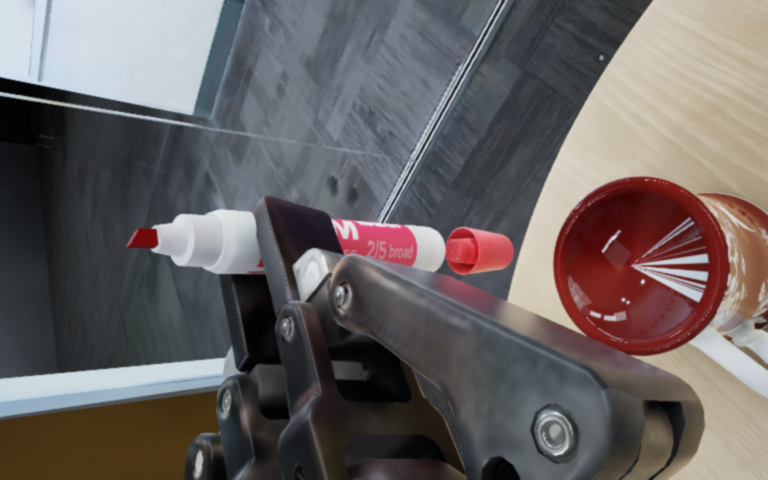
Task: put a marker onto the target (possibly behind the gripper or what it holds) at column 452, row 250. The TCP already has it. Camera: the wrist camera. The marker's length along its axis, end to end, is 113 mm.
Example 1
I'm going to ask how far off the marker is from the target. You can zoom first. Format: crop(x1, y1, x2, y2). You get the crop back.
crop(360, 170, 500, 310)
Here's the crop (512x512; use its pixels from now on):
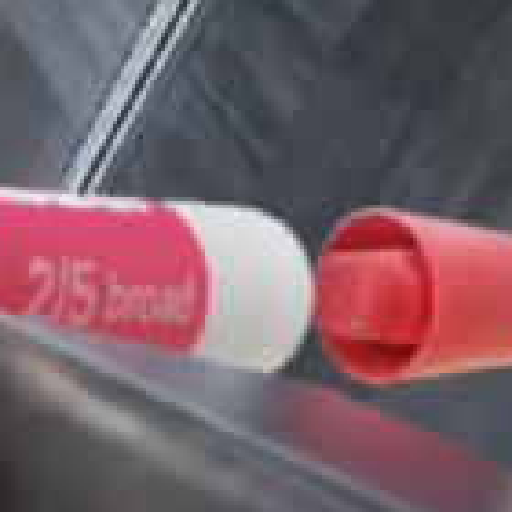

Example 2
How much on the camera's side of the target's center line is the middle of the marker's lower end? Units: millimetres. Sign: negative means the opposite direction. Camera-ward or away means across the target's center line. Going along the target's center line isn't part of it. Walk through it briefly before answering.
Leading end at (244, 295), target at (336, 295)
Gap along the axis ≈ 10.1 mm
Pushed straight on, it lands at (314, 297)
Its miss has a component of 22.1 px further from the camera
Scale that way ≈ 6.54 px/mm
Offset = 22.1 / 6.54 = 3.4 mm
Answer: -3.4

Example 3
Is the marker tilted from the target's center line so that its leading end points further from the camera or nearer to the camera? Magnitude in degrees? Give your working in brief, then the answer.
If it were straight, the marker would be seen about 48° from end-on
It's seen about 37° from end-on
Its back end leans 48 - 37 = 11° nearer to the camera, so its leading end points further from the camera
Answer: Further, 11°

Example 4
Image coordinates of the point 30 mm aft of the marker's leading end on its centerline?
(51, 286)

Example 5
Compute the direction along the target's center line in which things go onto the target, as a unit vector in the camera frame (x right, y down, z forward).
[0.79, 0.04, 0.61]

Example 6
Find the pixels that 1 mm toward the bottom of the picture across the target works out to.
9.4

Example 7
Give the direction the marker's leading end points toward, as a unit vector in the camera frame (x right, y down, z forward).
[0.66, 0.04, 0.75]

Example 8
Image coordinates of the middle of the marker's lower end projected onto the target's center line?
(266, 292)
